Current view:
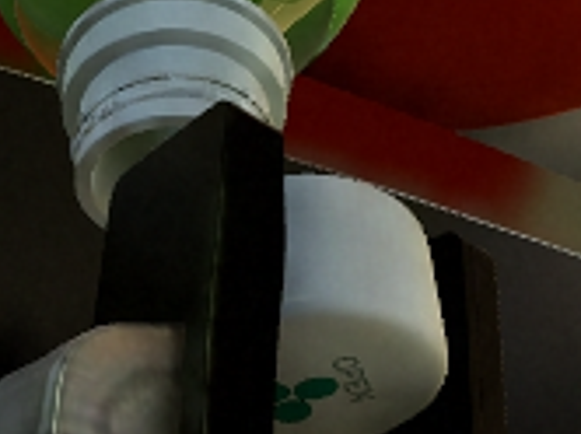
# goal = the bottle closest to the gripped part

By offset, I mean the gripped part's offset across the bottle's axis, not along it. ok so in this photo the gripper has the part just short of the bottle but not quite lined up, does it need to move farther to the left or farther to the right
farther to the left
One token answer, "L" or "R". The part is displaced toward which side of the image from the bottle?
R
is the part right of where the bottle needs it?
yes
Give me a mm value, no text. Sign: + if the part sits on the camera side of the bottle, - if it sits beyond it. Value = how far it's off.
3.3
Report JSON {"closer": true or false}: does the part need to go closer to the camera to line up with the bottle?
{"closer": false}
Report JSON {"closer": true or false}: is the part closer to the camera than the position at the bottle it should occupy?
{"closer": true}
